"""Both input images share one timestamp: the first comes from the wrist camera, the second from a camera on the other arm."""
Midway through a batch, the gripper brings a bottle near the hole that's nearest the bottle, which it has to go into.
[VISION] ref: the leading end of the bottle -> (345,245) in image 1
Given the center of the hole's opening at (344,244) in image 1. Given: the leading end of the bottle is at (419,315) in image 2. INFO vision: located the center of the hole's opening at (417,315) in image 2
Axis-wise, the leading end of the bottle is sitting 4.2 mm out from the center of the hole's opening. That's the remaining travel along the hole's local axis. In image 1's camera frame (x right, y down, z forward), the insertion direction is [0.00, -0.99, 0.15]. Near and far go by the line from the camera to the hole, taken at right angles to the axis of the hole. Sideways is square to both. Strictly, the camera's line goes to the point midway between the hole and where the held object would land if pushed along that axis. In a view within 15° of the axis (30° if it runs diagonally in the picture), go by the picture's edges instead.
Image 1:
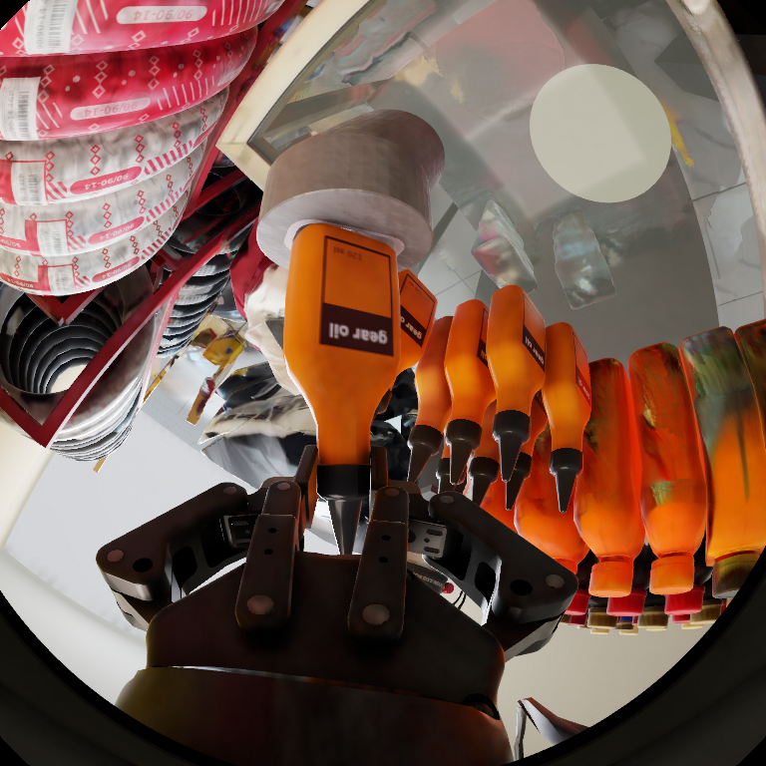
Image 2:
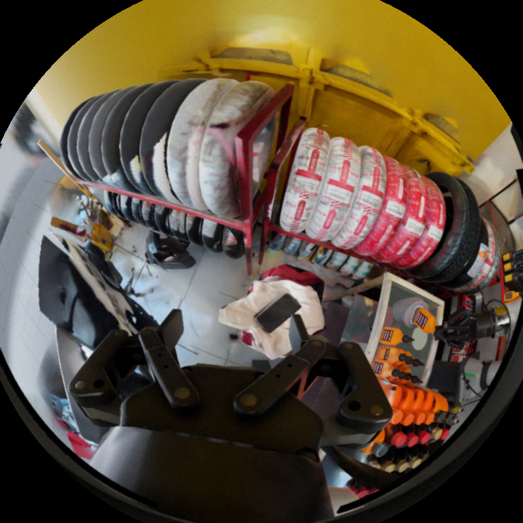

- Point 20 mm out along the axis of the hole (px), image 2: (419,317)
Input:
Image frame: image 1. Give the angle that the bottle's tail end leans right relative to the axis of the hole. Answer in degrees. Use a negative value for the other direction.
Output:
1
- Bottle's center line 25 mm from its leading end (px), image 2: (422,318)
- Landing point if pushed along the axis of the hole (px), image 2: (418,314)
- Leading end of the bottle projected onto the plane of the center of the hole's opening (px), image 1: (345,238)
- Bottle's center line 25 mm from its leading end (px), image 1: (344,284)
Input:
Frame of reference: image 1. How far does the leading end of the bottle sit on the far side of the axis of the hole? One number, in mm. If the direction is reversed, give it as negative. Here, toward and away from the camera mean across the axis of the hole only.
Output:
-6
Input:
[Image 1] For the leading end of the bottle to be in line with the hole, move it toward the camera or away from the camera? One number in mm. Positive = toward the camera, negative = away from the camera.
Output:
-6
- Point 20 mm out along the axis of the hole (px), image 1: (343,275)
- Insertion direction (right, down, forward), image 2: [0.28, -0.20, 0.94]
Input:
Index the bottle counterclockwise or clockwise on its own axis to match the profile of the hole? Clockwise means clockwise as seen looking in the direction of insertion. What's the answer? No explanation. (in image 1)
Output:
Counterclockwise
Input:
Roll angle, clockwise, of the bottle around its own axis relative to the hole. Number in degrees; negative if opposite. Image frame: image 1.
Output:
7
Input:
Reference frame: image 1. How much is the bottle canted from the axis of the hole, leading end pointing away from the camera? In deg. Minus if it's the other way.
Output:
5
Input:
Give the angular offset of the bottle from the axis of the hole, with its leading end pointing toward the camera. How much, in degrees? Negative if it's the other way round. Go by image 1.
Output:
-5
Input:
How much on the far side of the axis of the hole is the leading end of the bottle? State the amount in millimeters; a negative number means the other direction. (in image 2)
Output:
4
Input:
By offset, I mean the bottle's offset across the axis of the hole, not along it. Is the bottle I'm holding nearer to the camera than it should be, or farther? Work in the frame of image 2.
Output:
It's farther than it should be.
